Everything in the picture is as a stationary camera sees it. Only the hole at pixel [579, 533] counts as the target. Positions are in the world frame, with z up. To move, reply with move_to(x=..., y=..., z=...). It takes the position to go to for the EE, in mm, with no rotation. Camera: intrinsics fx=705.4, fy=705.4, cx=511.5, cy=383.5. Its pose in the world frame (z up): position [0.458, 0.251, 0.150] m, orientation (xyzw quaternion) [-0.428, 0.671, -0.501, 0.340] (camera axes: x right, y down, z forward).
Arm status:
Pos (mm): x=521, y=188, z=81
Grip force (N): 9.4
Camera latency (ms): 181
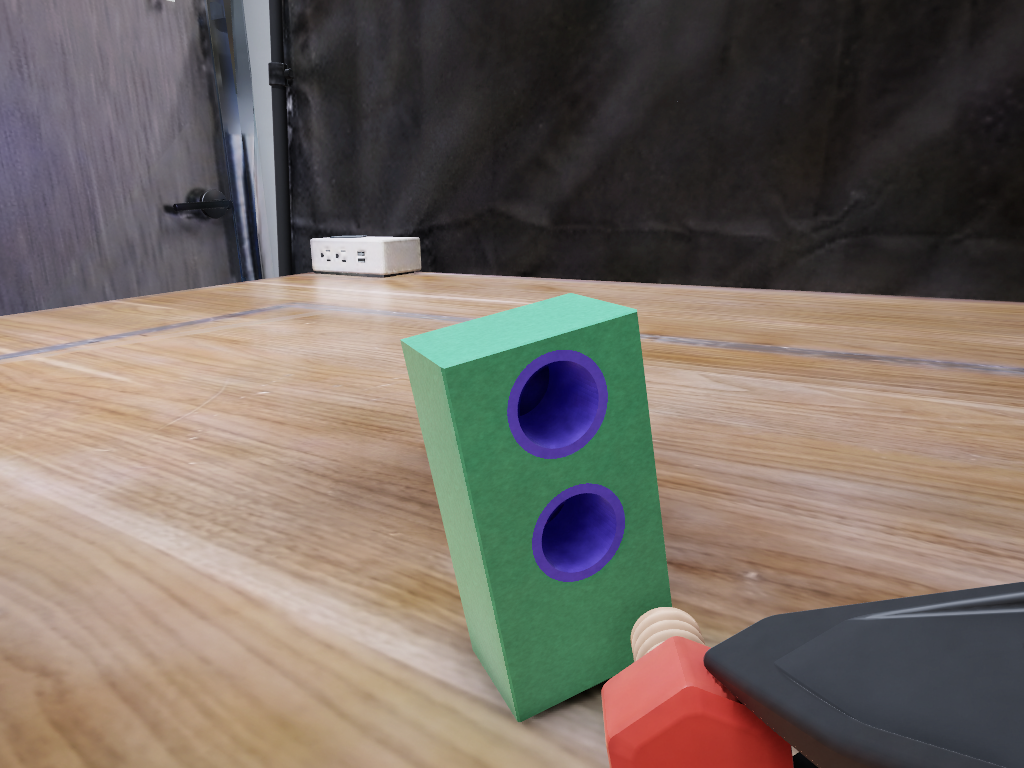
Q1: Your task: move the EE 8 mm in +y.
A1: move_to(x=521, y=196, z=81)
